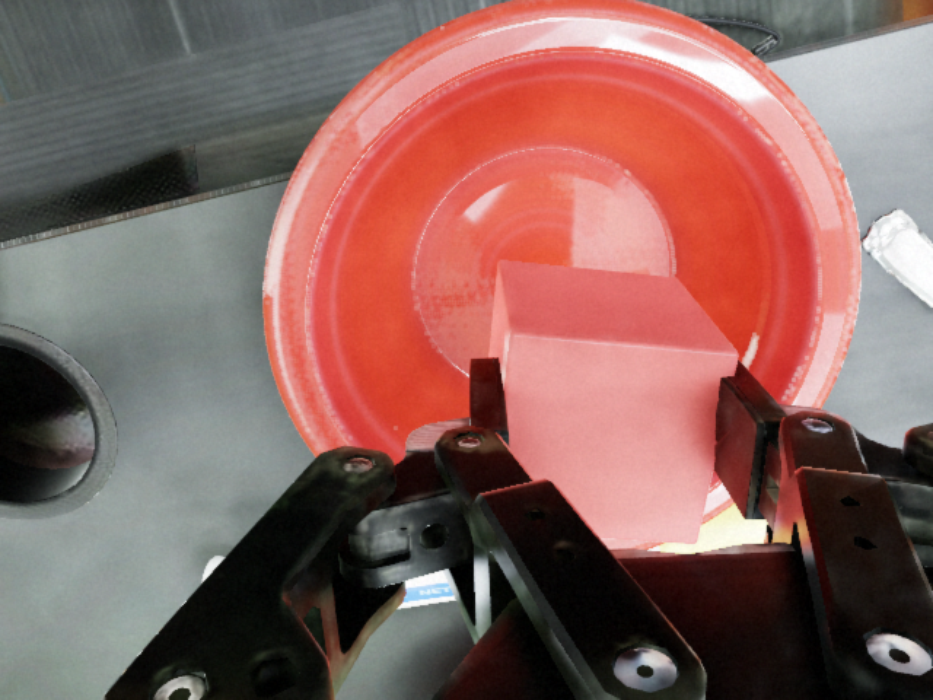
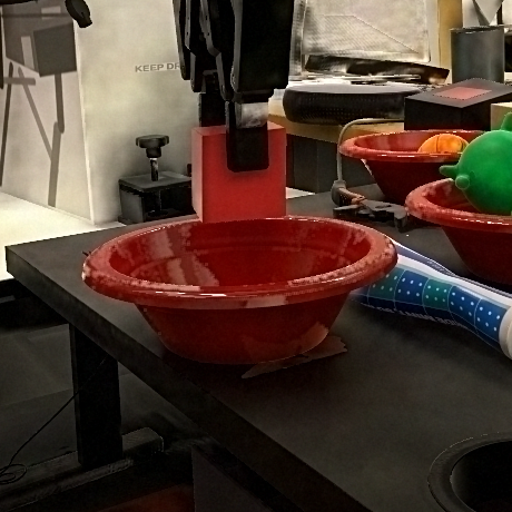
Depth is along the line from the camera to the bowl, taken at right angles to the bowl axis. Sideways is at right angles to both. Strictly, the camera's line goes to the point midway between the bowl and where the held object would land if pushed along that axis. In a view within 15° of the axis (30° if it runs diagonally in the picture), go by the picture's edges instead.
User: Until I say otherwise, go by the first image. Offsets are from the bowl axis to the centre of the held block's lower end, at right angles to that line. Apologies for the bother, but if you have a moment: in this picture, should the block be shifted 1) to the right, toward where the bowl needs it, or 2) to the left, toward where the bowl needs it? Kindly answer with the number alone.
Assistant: 2
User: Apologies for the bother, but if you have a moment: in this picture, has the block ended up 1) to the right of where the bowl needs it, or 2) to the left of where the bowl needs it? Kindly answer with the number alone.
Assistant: 1
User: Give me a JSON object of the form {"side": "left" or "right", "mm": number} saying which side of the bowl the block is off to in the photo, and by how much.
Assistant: {"side": "right", "mm": 0.9}
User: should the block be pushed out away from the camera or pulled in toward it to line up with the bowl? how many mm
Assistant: pushed out away from the camera, 0.7 mm
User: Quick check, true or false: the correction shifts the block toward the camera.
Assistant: False
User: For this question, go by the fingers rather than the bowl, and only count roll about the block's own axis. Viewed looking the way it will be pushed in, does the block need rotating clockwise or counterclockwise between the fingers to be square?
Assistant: counterclockwise
